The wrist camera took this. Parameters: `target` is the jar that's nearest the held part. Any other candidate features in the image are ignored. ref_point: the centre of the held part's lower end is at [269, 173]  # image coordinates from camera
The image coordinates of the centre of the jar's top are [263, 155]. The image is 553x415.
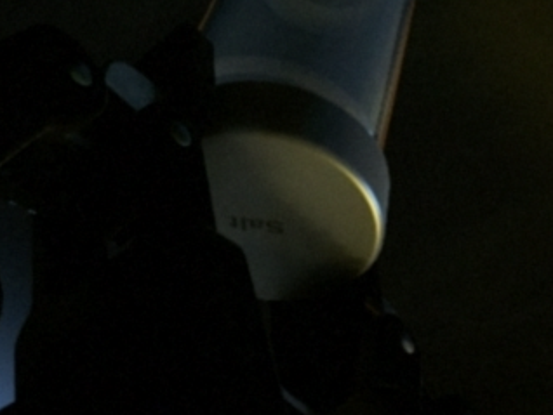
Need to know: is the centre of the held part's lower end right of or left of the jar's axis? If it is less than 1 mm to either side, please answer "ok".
right

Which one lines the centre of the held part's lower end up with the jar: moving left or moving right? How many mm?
2 mm left

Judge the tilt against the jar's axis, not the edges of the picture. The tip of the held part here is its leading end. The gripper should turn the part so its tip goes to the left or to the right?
So the tip goes to the right.

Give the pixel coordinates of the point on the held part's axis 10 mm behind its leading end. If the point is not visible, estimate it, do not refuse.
[260, 211]

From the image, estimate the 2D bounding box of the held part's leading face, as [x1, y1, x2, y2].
[154, 78, 389, 252]

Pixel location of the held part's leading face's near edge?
[300, 85]

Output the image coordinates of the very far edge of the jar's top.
[240, 223]

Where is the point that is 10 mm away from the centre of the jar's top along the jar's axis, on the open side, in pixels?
[250, 192]

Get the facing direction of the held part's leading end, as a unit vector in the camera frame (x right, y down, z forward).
[0.18, -0.67, 0.72]

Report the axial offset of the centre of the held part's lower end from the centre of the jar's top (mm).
4

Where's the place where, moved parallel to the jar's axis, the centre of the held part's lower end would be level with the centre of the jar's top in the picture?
[274, 159]

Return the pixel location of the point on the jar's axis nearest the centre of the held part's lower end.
[258, 169]

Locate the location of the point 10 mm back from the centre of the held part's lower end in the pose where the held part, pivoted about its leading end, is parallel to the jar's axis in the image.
[256, 211]

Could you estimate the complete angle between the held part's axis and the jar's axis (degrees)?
3
